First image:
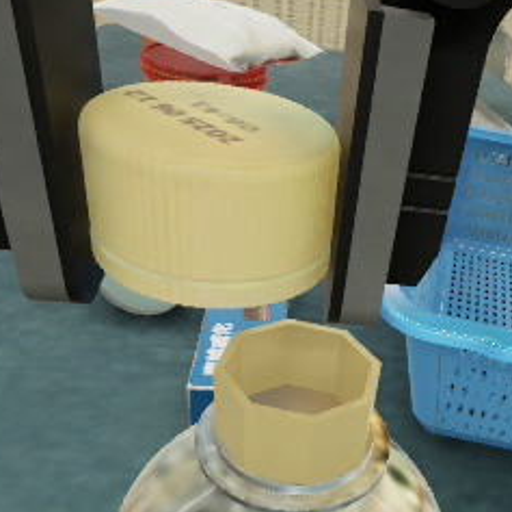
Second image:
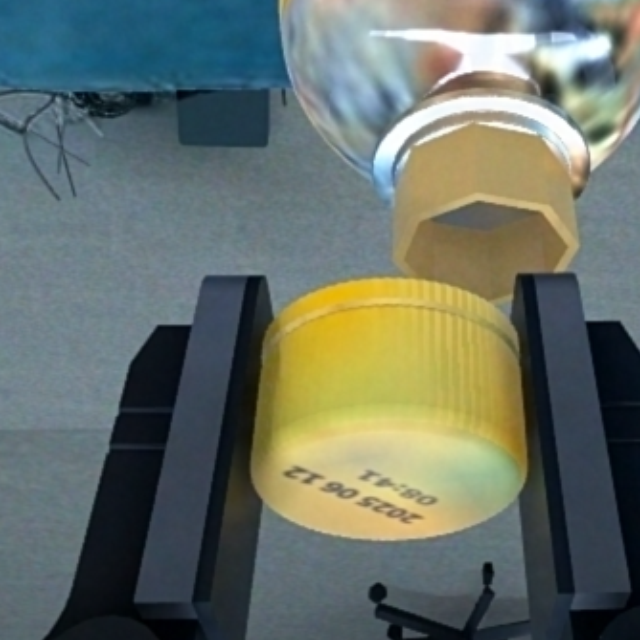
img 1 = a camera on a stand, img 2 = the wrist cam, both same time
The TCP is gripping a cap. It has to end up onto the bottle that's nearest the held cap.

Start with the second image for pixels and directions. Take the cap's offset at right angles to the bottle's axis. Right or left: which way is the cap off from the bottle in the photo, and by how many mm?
Left, 12.1 mm

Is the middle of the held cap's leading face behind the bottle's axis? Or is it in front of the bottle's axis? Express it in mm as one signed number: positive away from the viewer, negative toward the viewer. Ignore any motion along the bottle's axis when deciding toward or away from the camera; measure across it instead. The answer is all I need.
-3.3

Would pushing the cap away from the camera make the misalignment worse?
No
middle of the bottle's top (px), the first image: [300, 365]
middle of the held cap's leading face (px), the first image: [216, 247]
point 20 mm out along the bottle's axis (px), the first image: [309, 244]
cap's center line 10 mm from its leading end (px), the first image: [215, 174]
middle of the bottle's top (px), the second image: [485, 253]
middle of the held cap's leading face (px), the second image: [392, 351]
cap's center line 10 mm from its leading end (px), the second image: [390, 429]
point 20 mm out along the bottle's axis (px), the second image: [492, 387]
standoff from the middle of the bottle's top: 17.0 mm
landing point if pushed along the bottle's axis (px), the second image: [395, 239]
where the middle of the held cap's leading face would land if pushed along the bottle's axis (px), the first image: [219, 349]
